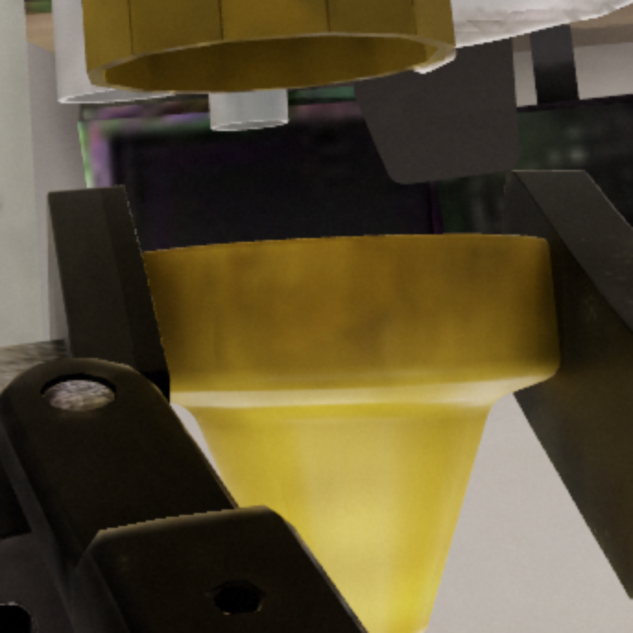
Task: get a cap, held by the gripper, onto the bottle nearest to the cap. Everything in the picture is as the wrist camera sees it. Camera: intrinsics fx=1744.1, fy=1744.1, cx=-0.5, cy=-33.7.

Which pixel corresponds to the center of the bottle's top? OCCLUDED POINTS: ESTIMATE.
(266,66)
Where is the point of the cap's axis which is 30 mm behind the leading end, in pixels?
(354,600)
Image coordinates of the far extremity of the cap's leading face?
(326,261)
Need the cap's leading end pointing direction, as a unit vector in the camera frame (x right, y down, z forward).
[-0.03, -0.97, 0.22]
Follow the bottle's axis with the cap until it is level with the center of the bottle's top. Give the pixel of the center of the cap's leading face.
(311,76)
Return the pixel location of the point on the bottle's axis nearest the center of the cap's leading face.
(283,249)
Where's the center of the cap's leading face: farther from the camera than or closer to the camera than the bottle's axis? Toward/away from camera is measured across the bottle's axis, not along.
Farther
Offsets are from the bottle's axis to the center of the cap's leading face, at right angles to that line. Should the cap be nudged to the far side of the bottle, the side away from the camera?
No
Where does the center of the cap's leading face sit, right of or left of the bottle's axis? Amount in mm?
Right, 4 mm
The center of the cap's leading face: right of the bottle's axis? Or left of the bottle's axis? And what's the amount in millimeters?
Right, 4 mm
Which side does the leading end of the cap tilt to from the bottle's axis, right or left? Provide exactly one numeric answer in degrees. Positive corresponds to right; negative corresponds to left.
1.1
